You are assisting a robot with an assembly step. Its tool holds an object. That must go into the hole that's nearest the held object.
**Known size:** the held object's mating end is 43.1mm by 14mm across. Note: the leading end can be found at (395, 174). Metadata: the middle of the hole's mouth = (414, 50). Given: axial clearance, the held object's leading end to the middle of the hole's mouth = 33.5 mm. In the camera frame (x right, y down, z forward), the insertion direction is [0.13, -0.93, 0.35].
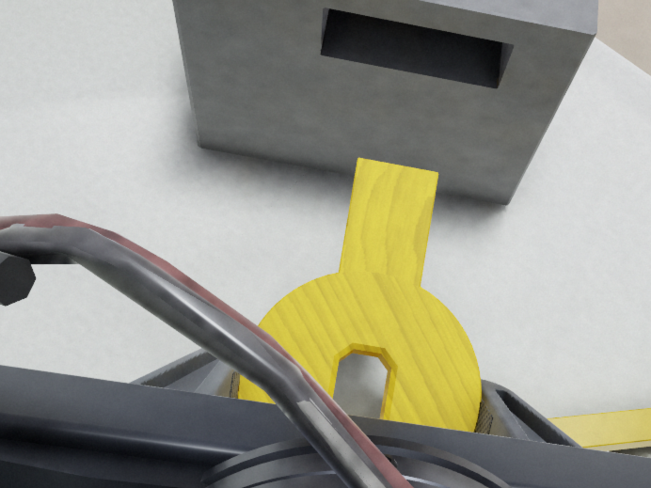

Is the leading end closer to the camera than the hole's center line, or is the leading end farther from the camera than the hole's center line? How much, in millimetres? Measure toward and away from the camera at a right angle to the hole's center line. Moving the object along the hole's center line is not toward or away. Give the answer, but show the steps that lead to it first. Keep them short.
Leading end at (395, 174), hole at (414, 50)
Gap along the axis ≈ 33.5 mm
Pushed straight in, it lands at (412, 56)
Its miss has a component of 6.9 px farther from the camera
Scale that way ≈ 2.97 px/mm
Offset = 6.9 / 2.97 = 2.3 mm
Final answer: Farther, 2.3 mm
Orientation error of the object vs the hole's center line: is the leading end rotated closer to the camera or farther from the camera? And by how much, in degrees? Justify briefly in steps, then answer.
If it were straight, the object would be seen about 56° from end-on
It's seen about 72° from end-on
Its rear end leans 72 - 56 = 16° farther from the camera, so its leading end points closer to the camera
Final answer: Closer, 16°
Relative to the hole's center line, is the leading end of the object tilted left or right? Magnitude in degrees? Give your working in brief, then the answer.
Leading end at (395, 174)
50 mm back along its center line: (359, 391)
If it were straight, that would be at (365, 381)
The difference has a component of 4.5 px left
At about 4.69 px/mm, that's 4.5 / 4.69 = 1.0 mm
Its rear end leans asin(1.0 / 50) = 1° that way, so its leading end points right
Final answer: Right, 1°
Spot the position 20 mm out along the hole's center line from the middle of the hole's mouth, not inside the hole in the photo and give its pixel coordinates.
(404, 119)
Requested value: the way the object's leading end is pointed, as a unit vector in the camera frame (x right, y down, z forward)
[0.16, -0.98, 0.08]
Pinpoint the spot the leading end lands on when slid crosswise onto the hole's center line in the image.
(397, 168)
